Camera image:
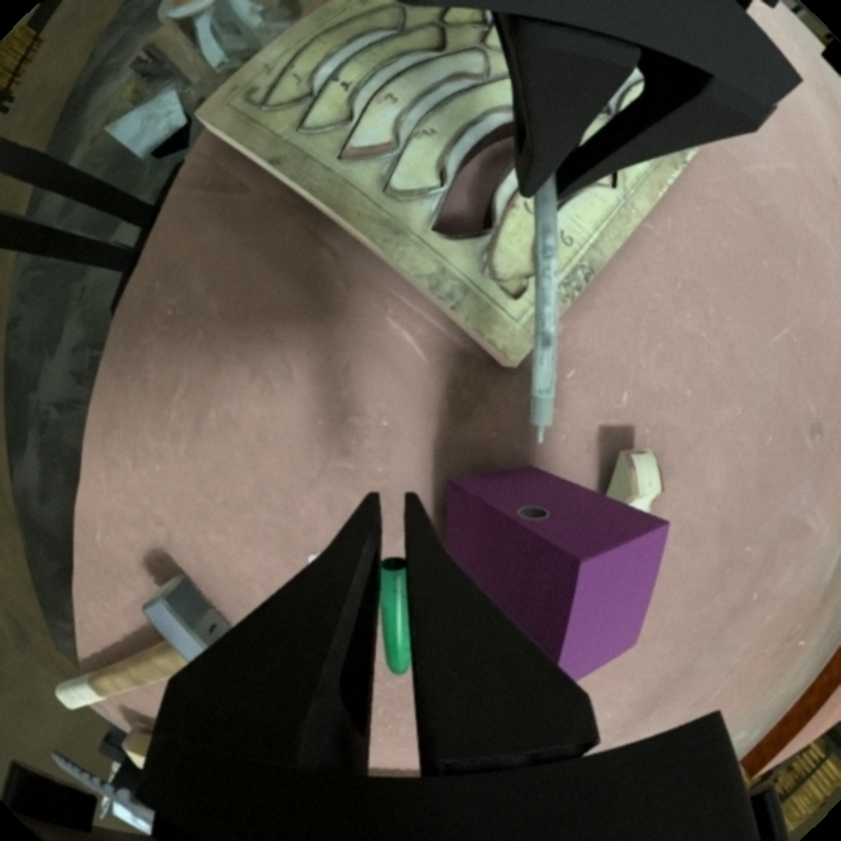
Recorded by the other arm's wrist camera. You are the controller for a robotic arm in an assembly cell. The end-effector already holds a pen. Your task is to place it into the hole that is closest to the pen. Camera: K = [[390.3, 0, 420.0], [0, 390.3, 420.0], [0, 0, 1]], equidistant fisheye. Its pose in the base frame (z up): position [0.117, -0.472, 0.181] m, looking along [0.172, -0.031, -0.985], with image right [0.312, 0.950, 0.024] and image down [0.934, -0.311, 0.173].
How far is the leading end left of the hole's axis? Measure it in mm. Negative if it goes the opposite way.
0
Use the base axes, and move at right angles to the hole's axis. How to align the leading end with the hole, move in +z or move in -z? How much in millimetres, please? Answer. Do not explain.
0 mm
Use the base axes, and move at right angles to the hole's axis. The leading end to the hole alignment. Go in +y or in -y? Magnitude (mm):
0 mm
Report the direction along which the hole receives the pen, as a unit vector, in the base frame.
[0.95, -0.31, 0.00]
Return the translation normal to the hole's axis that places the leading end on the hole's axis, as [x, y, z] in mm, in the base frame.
[-0.1, -0.2, 0.0]
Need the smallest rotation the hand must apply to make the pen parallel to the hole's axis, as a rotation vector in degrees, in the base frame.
[-2, -6, 0]
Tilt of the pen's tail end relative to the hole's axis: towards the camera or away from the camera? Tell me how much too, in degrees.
6° towards
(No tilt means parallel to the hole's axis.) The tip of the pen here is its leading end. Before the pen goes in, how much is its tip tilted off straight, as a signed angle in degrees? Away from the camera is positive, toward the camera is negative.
+6°
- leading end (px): (539, 443)
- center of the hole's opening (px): (533, 512)
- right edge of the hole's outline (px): (547, 513)
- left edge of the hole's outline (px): (519, 511)
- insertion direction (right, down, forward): [0.01, 0.98, 0.17]
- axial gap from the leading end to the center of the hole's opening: 25 mm
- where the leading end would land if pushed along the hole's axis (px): (534, 512)
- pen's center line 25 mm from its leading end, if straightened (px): (542, 368)
